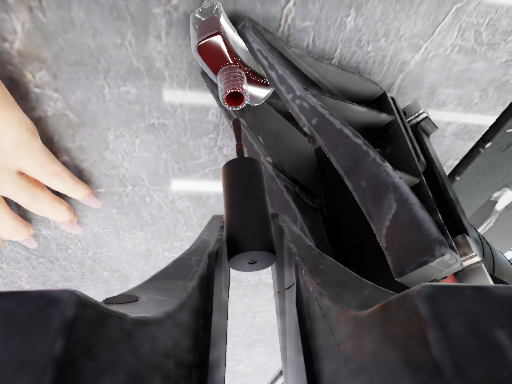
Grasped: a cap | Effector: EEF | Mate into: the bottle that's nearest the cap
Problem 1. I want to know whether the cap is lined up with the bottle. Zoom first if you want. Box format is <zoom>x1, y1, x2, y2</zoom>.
<zoom>200, 70, 330, 200</zoom>
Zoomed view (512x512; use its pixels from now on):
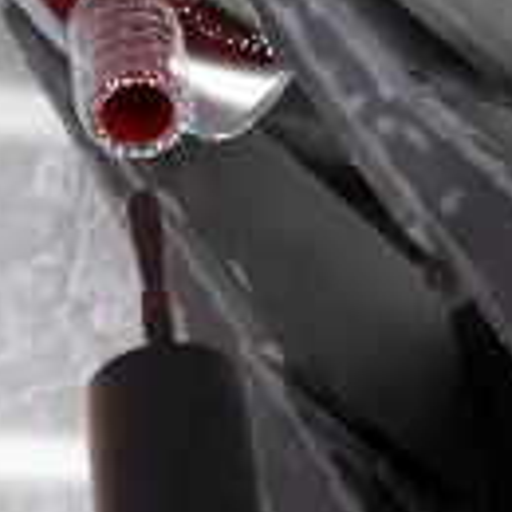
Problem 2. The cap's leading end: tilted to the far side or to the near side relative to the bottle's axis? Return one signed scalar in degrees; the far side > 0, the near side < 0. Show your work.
If it were straight, the cap would be seen about 42° from end-on
It's seen about 45° from end-on
Its rear end leans 45 - 42 = 3° to the far side, so its leading end points to the near side
So: -3
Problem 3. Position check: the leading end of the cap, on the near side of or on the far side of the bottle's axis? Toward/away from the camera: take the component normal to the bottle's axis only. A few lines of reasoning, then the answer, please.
Leading end at (142, 197), bottle at (137, 115)
Gap along the axis ≈ 6.7 mm
Pushed straight in, it lands at (137, 152)
Its miss has a component of 37.6 px to the far side
Scale that way ≈ 7.86 px/mm
Offset = 37.6 / 7.86 = 4.8 mm
So: Far side
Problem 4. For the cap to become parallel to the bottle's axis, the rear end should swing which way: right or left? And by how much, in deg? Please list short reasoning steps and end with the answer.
Leading end at (142, 197)
30 mm back along its center line: (169, 439)
If it were straight, that would be at (167, 427)
The difference has a component of 0.4 px right
At about 11.36 px/mm, that's 0.4 / 11.36 = 0.0 mm
Its rear end leans asin(0.0 / 30) = 0° that way
So: 0 degrees
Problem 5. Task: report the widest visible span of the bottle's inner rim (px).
74 px
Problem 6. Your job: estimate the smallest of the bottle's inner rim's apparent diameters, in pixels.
59 px
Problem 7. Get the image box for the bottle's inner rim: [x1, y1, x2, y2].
[100, 85, 173, 144]
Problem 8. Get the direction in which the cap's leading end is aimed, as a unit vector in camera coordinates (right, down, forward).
[-0.11, -0.81, 0.57]
